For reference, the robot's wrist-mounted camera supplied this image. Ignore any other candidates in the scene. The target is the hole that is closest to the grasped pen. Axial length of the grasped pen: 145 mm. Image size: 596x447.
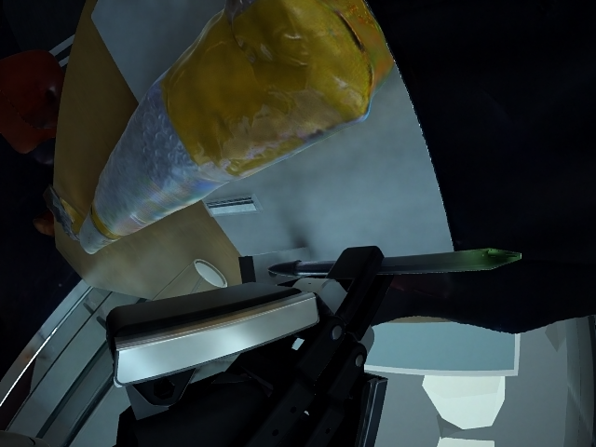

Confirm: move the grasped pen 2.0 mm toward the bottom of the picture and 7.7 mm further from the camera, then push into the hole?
Not yet. Tilt the grasped pen's tail end 7° further from the camera, pivoting on its leading end. Then make that move, and push it straight in.
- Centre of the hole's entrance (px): (273, 271)
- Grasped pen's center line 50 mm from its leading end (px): (324, 267)
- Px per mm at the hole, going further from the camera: 1.1
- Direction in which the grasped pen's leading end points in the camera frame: [-0.66, 0.14, 0.74]
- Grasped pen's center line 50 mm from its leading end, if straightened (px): (331, 264)
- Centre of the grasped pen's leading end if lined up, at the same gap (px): (277, 271)
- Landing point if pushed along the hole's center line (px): (264, 269)
